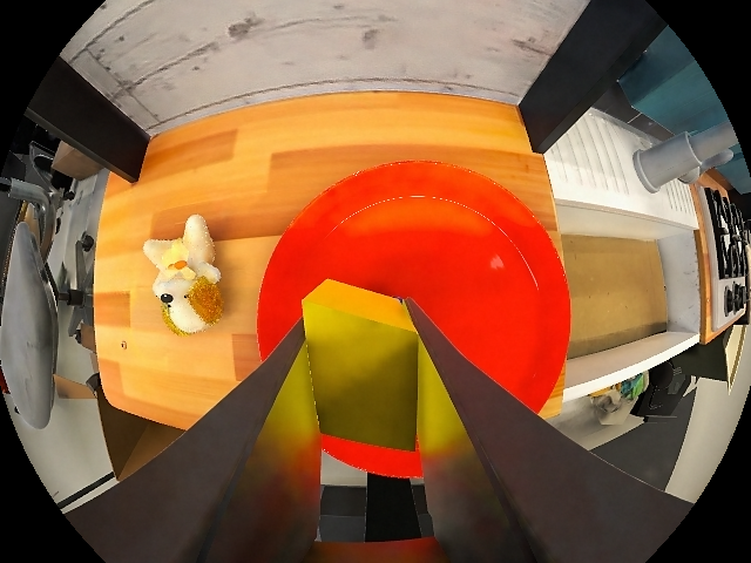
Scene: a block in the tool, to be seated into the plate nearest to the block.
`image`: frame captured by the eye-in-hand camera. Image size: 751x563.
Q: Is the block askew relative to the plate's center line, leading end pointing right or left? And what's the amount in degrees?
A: Left, 1 deg
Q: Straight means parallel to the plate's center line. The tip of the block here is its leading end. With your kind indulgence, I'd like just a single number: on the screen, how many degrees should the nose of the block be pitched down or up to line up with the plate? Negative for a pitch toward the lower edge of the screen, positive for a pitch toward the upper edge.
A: -12°
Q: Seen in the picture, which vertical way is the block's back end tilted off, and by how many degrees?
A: Down, 12°
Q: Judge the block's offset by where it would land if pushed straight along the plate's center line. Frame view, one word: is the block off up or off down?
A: down
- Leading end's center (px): (365, 337)
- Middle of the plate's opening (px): (432, 327)
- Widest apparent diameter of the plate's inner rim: 314 px
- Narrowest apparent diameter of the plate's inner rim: 305 px
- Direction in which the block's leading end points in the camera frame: [-0.03, -0.13, 0.99]
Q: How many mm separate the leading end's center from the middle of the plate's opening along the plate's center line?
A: Can't tell exactly from nearly end-on: roughly 24 to 39 mm. A side view would settle it.
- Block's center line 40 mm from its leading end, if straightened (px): (362, 359)
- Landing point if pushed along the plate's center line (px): (366, 330)
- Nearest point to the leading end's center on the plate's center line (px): (448, 333)
